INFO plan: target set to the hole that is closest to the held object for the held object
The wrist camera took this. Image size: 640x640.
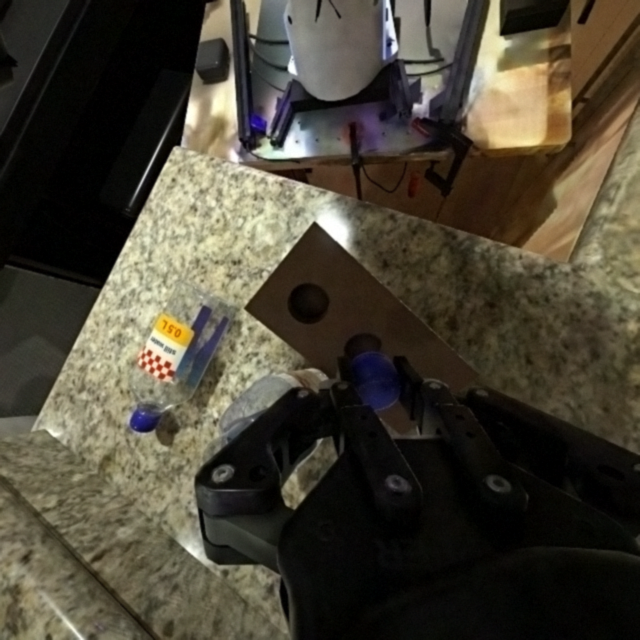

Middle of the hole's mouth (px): (364, 351)
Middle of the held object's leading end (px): (369, 369)
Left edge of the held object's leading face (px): (347, 374)
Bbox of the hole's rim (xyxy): [343, 332, 384, 369]
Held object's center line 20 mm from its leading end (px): (375, 390)
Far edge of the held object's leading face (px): (373, 385)
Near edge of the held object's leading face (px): (364, 351)
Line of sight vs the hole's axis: 26°
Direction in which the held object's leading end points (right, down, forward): [0.00, -0.46, 0.89]
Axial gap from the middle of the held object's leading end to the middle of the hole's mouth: 39 mm
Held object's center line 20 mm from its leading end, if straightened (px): (374, 386)
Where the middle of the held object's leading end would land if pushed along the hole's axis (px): (363, 344)

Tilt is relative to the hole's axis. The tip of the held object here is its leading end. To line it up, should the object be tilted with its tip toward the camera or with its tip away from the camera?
Tilt it 10° with its tip away from the camera.

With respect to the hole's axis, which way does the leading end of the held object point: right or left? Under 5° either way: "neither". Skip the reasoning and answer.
neither

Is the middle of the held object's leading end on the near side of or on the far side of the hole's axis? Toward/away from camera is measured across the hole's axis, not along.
Near side

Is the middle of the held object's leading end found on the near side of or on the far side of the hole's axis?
Near side
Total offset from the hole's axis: 6 mm
